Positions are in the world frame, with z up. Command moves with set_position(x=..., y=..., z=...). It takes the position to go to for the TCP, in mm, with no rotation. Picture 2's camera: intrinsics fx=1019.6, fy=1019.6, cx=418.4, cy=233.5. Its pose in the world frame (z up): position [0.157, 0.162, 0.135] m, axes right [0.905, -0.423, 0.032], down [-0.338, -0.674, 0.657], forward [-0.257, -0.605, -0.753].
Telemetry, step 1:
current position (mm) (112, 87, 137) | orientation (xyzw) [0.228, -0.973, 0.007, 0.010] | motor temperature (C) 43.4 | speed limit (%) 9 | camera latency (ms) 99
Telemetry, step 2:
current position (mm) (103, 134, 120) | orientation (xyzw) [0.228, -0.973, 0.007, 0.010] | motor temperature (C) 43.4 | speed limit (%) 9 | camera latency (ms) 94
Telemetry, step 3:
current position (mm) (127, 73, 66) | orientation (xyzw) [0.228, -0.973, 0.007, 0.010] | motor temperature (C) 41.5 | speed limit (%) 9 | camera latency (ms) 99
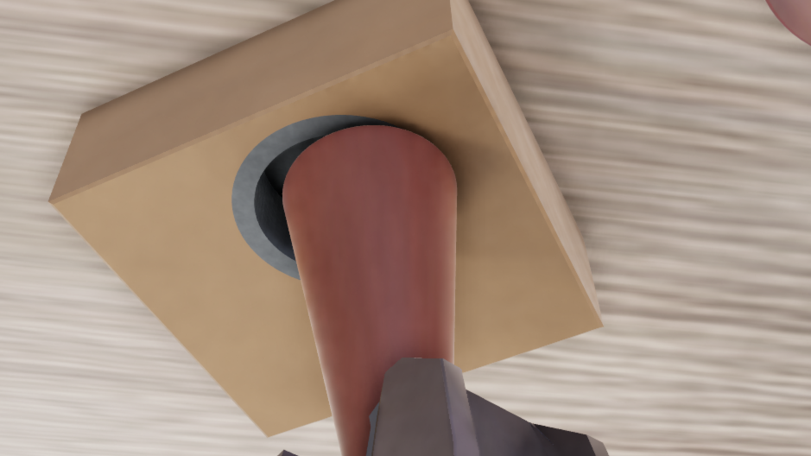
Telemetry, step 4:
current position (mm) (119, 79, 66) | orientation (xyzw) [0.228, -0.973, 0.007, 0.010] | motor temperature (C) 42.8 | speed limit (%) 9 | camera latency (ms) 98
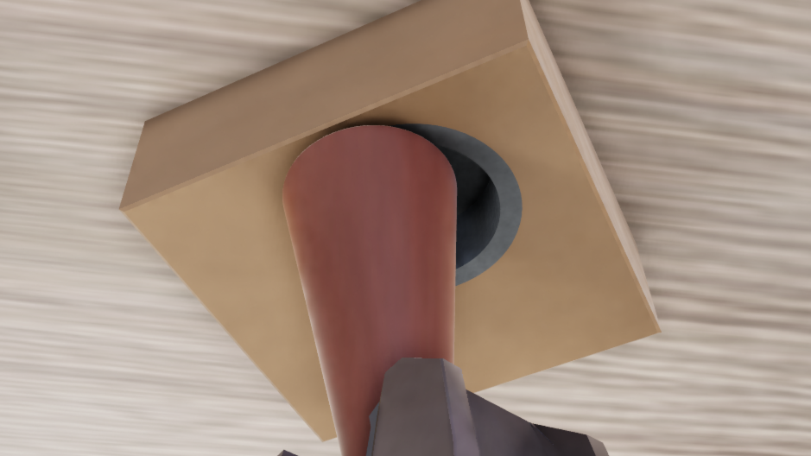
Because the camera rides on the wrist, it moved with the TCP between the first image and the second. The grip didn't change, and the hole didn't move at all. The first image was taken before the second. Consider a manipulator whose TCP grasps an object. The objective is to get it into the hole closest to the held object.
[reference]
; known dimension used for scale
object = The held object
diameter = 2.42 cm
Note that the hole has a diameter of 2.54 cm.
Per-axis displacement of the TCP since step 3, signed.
(-8, 6, 0)
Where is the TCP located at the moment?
(119, 79, 66)
